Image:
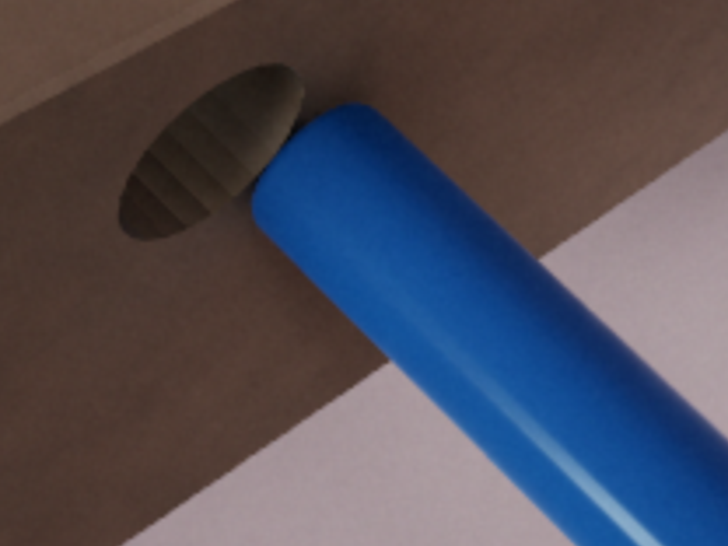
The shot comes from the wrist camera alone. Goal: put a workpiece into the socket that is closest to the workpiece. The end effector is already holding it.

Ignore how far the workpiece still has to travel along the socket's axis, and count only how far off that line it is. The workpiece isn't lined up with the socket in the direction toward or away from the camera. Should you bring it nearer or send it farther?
Nearer
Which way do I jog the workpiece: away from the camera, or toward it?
toward
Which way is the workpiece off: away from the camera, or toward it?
away
